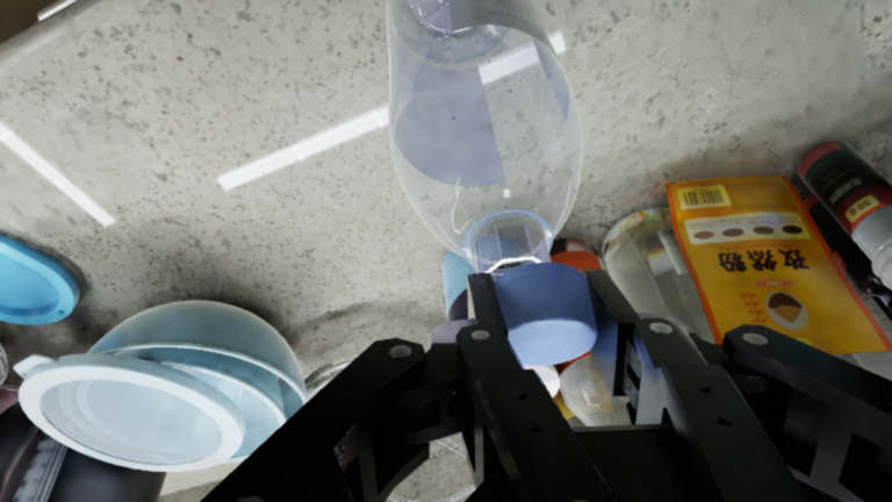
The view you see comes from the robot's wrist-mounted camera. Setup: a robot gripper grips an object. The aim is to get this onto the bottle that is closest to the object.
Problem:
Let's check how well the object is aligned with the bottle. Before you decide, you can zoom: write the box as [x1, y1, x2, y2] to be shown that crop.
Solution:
[410, 190, 630, 410]
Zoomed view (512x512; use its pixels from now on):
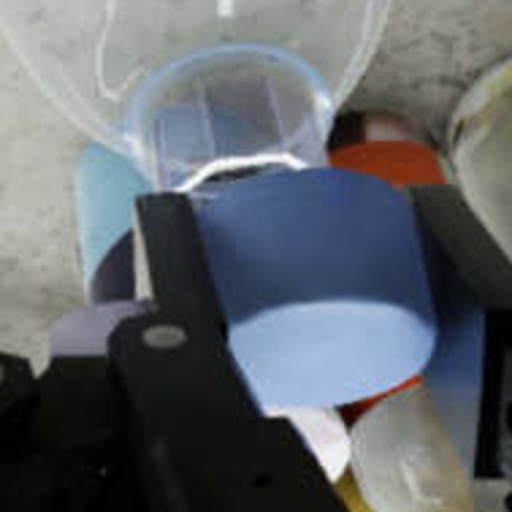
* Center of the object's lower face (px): [298, 233]
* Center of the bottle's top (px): [247, 215]
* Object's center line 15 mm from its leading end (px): [314, 334]
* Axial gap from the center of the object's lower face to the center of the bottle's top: 4.7 mm
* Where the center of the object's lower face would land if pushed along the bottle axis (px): [291, 206]

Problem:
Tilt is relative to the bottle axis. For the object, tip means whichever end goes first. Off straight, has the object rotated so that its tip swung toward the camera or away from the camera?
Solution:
Toward the camera

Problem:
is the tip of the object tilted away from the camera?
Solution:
no

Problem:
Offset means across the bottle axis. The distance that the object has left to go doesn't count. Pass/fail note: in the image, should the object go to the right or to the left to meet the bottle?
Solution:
To the left

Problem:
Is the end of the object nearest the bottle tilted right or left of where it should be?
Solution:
right
